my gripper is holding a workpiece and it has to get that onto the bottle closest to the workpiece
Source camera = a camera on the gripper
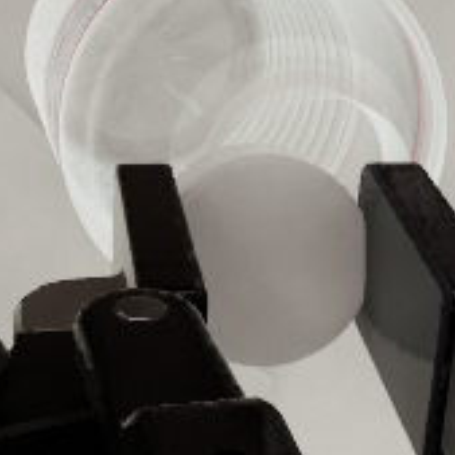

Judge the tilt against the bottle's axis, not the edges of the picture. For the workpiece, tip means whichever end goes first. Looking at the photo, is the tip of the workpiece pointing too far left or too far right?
It's pointing too far right.
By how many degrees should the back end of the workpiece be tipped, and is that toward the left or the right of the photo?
3°, toward the right.
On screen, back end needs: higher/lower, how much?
Lower, 5°
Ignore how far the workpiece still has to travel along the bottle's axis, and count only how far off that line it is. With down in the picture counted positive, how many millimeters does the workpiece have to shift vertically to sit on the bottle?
-7.3 mm
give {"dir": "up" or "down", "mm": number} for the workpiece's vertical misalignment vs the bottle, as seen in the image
{"dir": "down", "mm": 7.3}
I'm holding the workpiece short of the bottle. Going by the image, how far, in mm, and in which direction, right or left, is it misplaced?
10.5 mm, left
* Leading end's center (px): (250, 247)
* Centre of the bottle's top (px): (302, 170)
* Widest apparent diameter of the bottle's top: 205 px
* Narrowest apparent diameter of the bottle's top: 192 px
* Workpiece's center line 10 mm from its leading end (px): (262, 259)
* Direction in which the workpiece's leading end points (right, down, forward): [-0.03, -0.17, 0.99]
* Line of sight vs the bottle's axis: 18°
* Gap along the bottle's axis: 15.0 mm
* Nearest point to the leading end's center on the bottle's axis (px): (330, 192)
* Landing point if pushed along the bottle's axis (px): (228, 221)
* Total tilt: 6°
